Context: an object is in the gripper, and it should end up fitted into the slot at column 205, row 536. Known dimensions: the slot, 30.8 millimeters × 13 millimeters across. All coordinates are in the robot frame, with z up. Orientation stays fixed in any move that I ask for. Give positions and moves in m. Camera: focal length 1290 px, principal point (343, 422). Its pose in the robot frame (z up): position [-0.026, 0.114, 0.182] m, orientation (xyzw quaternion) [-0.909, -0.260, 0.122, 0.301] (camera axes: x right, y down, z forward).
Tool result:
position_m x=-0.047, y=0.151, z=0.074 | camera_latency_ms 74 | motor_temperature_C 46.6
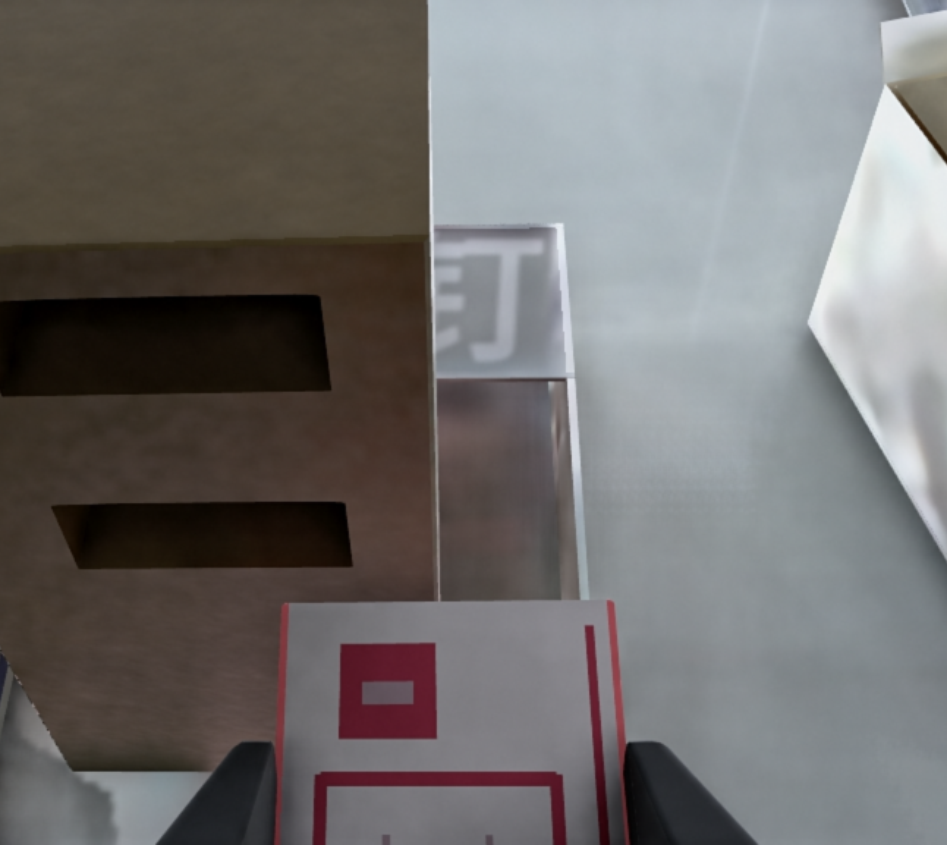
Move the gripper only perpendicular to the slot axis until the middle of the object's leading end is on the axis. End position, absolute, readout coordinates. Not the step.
x=-0.069, y=0.138, z=0.067
